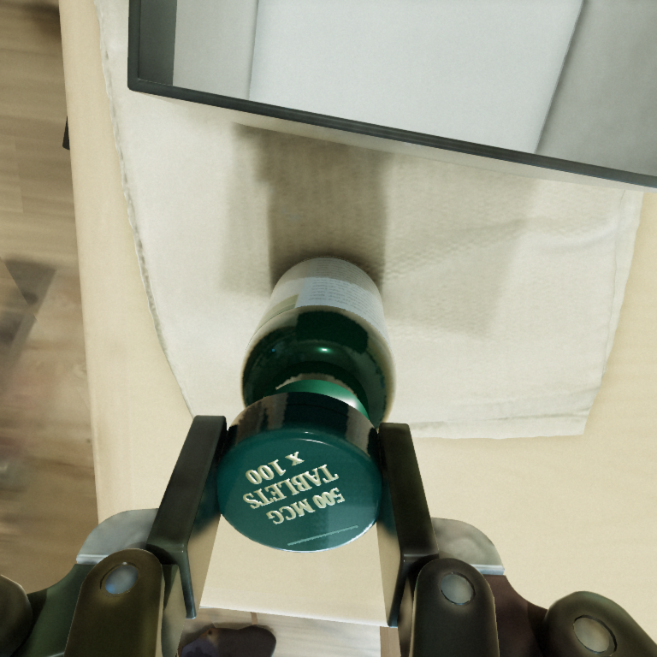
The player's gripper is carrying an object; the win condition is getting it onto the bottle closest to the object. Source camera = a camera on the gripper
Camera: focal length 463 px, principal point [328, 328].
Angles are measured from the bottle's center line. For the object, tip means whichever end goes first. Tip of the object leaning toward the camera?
Yes

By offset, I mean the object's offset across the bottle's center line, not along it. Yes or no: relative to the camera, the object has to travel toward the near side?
Yes

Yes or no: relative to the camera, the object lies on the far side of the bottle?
Yes

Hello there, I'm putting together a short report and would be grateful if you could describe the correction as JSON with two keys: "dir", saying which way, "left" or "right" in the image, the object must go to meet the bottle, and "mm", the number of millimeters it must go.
{"dir": "right", "mm": 1.7}

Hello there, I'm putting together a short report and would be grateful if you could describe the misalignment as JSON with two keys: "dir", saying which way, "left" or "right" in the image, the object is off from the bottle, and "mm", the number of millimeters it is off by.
{"dir": "left", "mm": 1.7}

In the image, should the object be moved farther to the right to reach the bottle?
Yes
